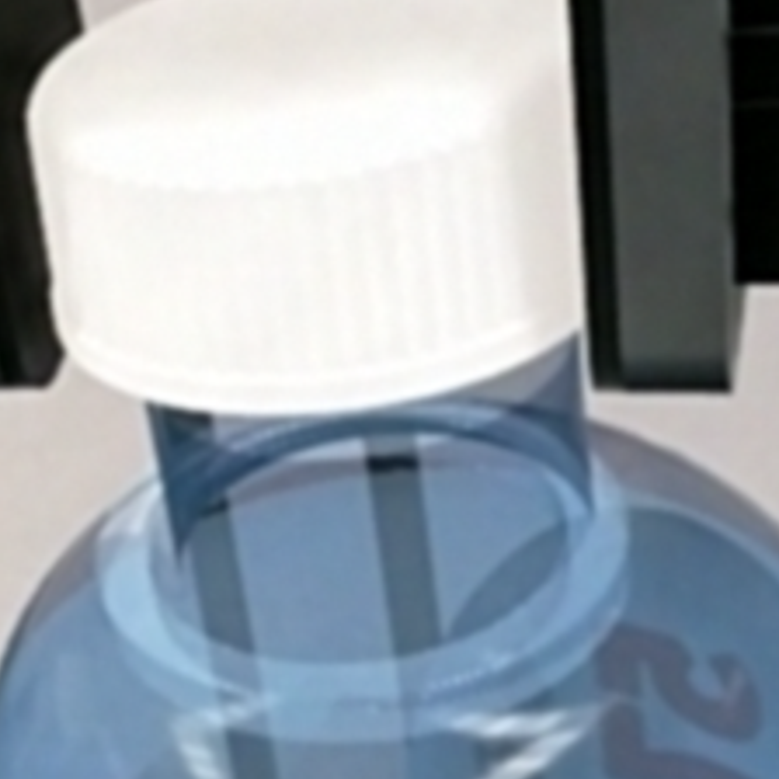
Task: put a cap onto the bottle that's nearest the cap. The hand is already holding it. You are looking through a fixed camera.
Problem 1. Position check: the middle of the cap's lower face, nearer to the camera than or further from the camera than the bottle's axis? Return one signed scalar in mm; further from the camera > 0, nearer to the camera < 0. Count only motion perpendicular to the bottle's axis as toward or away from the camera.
+2

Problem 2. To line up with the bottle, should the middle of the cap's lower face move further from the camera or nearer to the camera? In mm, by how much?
2 mm nearer

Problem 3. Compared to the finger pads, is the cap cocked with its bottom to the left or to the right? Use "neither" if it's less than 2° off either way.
neither

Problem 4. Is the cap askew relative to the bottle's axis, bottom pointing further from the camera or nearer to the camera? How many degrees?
5° nearer

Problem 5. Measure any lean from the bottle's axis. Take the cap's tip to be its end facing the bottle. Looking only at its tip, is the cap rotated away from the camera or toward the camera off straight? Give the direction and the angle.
Toward the camera, 5°

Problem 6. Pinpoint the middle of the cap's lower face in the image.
[328, 279]

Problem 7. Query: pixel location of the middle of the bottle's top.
[350, 530]

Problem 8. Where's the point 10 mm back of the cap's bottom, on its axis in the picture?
[309, 126]

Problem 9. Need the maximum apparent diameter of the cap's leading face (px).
570

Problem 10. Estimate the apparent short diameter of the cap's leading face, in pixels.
245

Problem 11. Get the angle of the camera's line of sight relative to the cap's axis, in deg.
63

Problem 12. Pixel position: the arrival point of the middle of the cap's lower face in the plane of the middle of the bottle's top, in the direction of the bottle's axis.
[362, 511]

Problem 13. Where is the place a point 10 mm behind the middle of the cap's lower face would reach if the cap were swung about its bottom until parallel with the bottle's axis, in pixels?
[306, 133]
